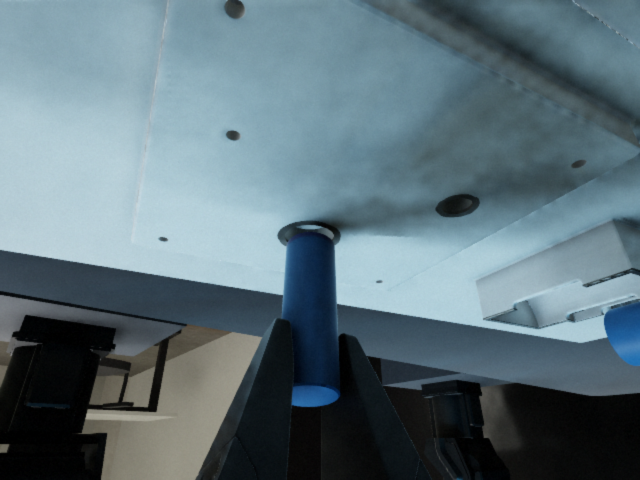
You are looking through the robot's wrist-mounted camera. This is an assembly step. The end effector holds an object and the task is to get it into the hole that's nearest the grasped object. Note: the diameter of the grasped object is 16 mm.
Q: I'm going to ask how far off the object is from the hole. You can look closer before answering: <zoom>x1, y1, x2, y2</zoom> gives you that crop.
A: <zoom>180, 170, 470, 460</zoom>
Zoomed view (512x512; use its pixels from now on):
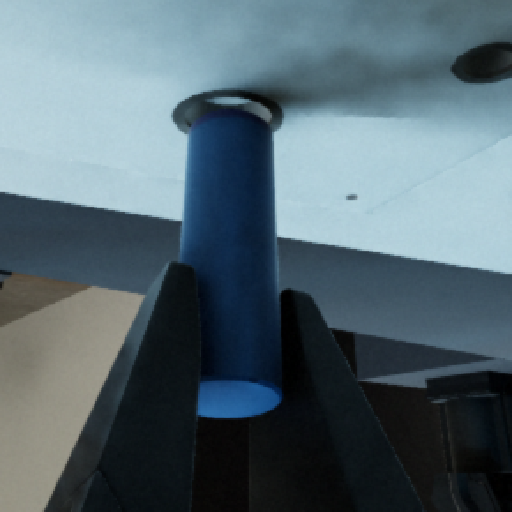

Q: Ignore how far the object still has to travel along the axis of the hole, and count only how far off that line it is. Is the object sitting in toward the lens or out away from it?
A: in

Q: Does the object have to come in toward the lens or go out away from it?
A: out

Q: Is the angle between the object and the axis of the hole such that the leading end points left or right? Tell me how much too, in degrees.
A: 0°

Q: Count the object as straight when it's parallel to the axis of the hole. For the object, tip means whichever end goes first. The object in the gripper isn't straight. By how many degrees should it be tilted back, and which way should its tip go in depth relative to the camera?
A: 13°, tip toward the camera

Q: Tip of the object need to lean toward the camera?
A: Yes

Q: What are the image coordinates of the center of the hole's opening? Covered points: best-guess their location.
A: (228, 119)

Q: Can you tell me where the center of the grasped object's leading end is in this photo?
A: (230, 135)

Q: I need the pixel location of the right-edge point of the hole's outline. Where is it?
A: (272, 119)

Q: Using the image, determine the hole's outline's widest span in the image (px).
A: 87

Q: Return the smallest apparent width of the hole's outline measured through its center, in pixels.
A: 41

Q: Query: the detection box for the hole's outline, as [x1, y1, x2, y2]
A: [184, 97, 271, 138]

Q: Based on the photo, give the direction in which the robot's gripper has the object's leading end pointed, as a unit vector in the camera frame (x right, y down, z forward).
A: [0.00, -0.75, 0.66]

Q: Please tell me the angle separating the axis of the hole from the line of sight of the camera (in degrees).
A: 62

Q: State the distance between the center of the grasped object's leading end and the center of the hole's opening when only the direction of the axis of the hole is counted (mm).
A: 5

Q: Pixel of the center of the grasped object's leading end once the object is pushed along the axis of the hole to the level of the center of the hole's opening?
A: (230, 112)

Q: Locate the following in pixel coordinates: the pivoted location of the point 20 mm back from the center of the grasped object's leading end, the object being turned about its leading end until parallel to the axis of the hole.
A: (229, 237)

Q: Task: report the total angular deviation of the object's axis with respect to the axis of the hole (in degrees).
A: 13

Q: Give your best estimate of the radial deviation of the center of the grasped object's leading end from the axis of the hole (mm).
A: 3
